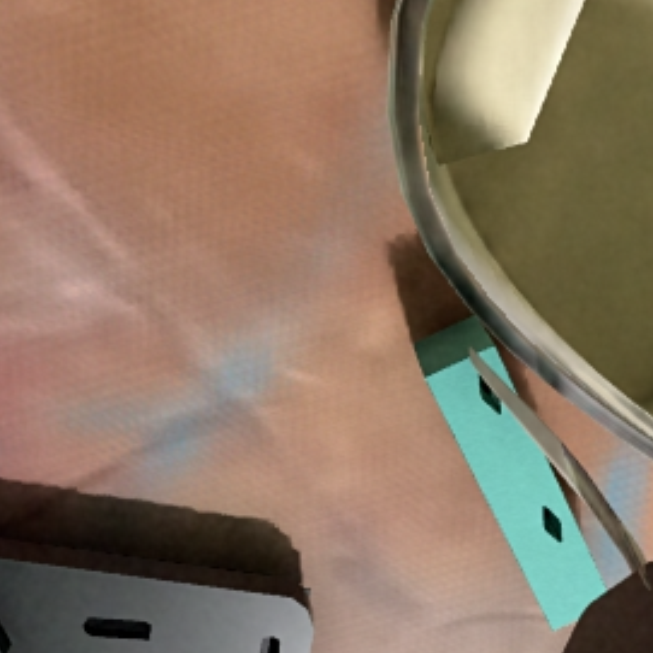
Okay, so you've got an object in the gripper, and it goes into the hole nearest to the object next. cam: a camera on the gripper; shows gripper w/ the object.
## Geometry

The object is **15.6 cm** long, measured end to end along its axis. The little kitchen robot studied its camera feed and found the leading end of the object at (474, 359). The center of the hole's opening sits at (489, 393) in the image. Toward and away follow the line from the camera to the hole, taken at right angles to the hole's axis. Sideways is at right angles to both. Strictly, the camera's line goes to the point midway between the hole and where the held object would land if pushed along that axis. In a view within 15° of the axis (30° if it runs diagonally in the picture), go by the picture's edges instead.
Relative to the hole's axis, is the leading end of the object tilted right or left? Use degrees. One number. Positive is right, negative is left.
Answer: -2
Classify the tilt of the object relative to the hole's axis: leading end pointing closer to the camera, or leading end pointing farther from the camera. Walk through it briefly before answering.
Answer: If it were straight, the object would be seen about 16° from end-on
It's seen about 13° from end-on
Its rear end leans 16 - 13 = 3° closer to the camera, so its leading end points farther from the camera
Answer: farther
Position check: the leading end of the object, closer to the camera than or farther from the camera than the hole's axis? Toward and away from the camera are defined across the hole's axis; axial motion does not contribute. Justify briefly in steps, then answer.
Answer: Leading end at (474, 359), hole at (489, 393)
Gap along the axis ≈ 4.1 mm
Pushed straight in, it lands at (472, 355)
Its miss has a component of 41.8 px closer to the camera
Scale that way ≈ 4.3 px/mm
Offset = 41.8 / 4.3 = 9.7 mm
Answer: closer
